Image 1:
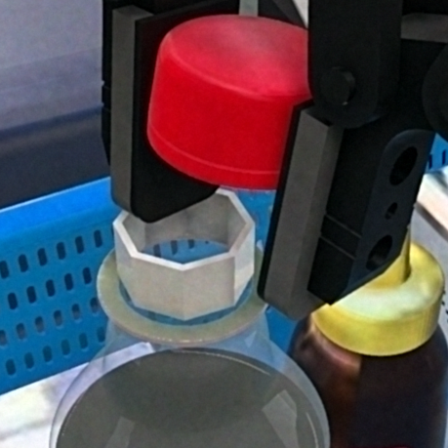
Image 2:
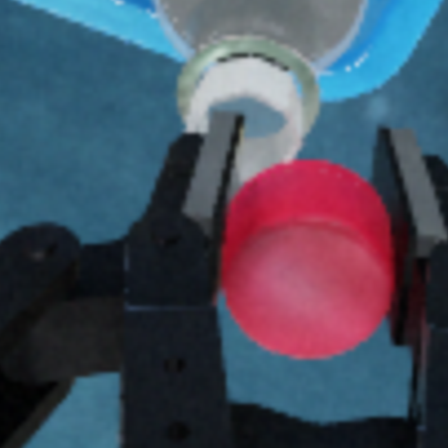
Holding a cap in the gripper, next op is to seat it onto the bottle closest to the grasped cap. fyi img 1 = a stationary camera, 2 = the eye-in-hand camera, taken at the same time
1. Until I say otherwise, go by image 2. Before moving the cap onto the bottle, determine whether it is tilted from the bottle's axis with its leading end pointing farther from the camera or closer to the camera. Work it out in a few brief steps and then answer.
Leading end at (307, 231)
10 mm back along its center line: (307, 268)
If it were straight, that would be at (307, 275)
The difference has a component of 6.9 px closer to the camera
At about 4.2 px/mm, that's 6.9 / 4.2 = 1.6 mm
Its back end leans asin(1.6 / 10) = 9° that way, so its leading end points farther from the camera
=> farther
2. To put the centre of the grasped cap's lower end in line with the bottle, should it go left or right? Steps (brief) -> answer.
Leading end at (307, 231), bottle at (244, 138)
Gap along the axis ≈ 25.0 mm
Pushed straight on, it lands at (307, 141)
Its miss has a component of 63.6 px right
Scale that way ≈ 4.66 px/mm
Offset = 63.6 / 4.66 = 13.6 mm
=> left
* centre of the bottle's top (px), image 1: (184, 223)
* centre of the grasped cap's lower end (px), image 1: (243, 140)
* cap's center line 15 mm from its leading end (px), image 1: (255, 54)
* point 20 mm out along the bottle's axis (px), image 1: (181, 132)
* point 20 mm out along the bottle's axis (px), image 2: (236, 208)
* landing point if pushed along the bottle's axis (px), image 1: (242, 256)
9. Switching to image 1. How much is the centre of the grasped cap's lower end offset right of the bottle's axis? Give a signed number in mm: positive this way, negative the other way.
+10.2
